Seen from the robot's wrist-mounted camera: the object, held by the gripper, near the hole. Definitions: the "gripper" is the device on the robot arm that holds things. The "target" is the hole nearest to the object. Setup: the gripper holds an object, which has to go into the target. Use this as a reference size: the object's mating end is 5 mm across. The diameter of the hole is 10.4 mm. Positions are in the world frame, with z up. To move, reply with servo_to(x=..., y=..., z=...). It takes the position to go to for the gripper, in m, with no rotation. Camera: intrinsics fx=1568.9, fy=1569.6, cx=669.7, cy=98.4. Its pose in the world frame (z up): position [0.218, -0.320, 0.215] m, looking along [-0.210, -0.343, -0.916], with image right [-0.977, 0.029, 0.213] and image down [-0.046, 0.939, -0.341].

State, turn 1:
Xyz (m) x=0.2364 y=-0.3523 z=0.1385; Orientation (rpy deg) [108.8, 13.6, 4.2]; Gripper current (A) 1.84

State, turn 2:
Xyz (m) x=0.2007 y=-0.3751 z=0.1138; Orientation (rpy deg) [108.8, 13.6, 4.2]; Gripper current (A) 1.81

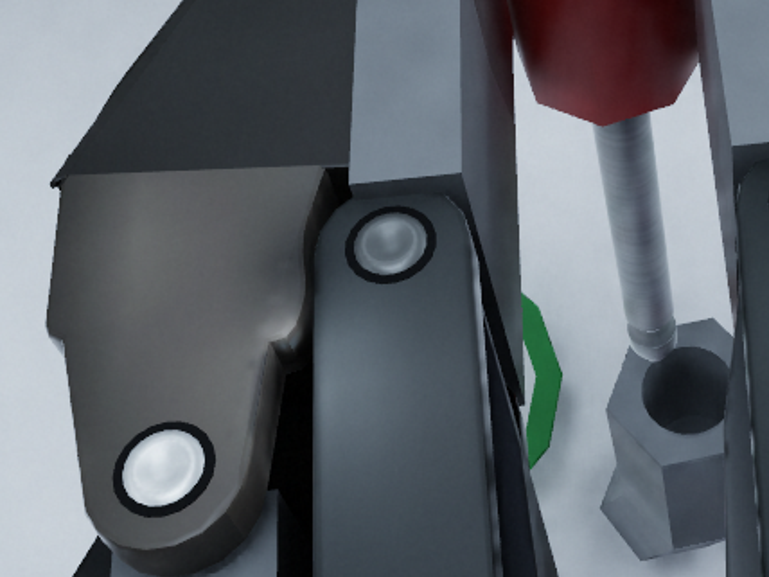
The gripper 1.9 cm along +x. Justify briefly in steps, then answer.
Now at x=0.2007 y=-0.3751 z=0.1138
Move by x=0.0190 y=0.0000 z=0.0000
x: 0.2007 + 0.0190 = 0.2197
y: -0.3751 + 0.0000 = -0.3751
z: 0.1138 + 0.0000 = 0.1138
So: servo_to(x=0.2197, y=-0.3751, z=0.1138)
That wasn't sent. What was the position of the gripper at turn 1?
x=0.2364 y=-0.3523 z=0.1385
